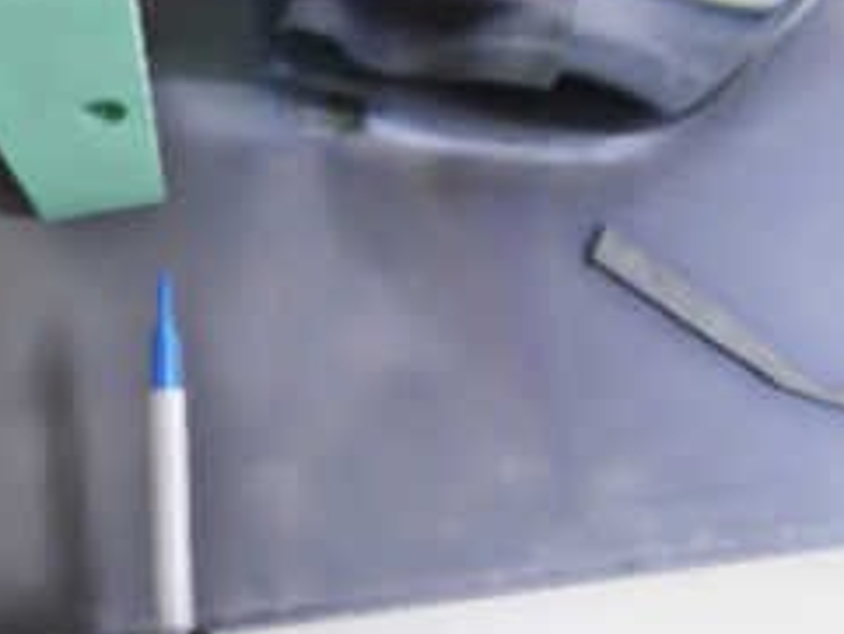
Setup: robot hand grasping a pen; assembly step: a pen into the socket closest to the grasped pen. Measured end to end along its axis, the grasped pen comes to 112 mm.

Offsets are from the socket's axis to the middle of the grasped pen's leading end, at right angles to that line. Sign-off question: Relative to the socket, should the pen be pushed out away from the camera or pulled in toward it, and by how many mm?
In toward the camera, 9.2 mm

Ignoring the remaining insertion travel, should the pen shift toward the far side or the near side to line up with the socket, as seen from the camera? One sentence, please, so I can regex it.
It should shift toward the near side.

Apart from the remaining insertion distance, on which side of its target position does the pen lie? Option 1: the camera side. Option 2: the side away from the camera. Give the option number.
2

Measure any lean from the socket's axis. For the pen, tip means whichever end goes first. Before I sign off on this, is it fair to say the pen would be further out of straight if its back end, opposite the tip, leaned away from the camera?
Yes

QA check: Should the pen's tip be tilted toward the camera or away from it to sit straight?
The tip should be tilted 4° away from the camera.

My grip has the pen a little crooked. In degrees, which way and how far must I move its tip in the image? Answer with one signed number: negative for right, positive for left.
6°

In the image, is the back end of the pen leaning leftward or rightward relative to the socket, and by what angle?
Leftward, 6°

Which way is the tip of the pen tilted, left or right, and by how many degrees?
Right, 6 degrees

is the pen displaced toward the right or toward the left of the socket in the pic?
toward the right

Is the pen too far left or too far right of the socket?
right
